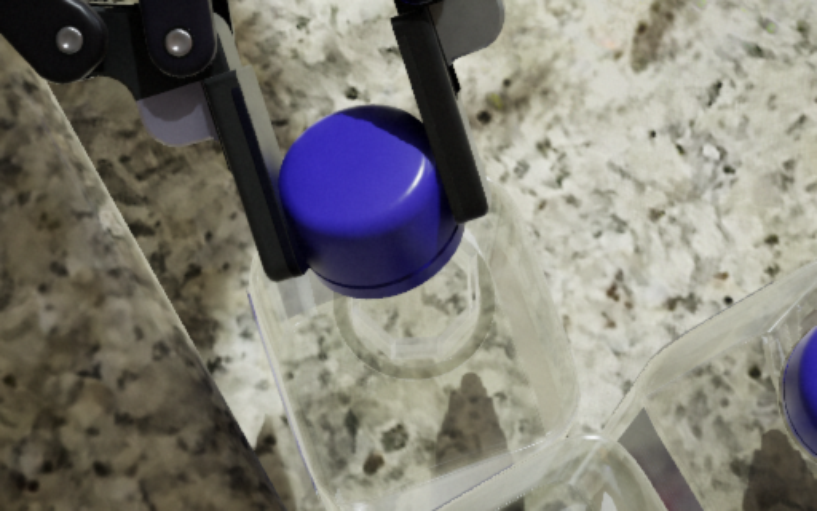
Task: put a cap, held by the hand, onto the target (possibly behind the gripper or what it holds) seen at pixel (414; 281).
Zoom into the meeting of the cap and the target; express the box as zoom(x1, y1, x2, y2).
zoom(200, 60, 570, 430)
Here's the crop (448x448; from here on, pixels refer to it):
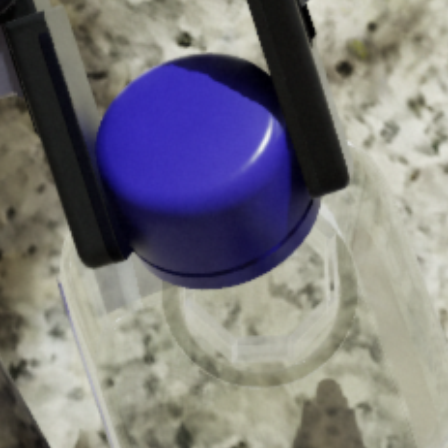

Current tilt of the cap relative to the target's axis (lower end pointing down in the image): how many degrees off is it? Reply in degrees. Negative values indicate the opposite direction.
+23

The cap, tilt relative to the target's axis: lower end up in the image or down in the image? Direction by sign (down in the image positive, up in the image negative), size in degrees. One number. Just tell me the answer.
+23

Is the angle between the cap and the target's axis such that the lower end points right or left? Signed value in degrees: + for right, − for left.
+15

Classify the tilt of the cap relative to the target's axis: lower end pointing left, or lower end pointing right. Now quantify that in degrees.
Right, 15 degrees

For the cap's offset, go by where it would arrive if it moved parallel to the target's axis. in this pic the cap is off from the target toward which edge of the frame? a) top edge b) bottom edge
a

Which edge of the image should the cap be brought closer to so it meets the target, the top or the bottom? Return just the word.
bottom

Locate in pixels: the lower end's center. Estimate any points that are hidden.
(223, 204)

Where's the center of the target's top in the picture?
(259, 267)

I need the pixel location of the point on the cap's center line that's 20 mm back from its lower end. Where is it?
(186, 124)

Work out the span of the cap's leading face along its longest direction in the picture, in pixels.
204 px

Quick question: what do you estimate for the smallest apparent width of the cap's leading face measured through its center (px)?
157 px

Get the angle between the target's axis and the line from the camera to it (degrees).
11 degrees

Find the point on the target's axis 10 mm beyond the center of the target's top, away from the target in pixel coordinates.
(259, 254)

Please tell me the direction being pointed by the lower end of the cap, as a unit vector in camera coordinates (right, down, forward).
[0.26, 0.57, 0.78]

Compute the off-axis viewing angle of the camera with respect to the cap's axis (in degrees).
40 degrees

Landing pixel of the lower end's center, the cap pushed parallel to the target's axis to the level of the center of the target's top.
(224, 218)

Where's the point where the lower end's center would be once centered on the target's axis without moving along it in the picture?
(259, 255)
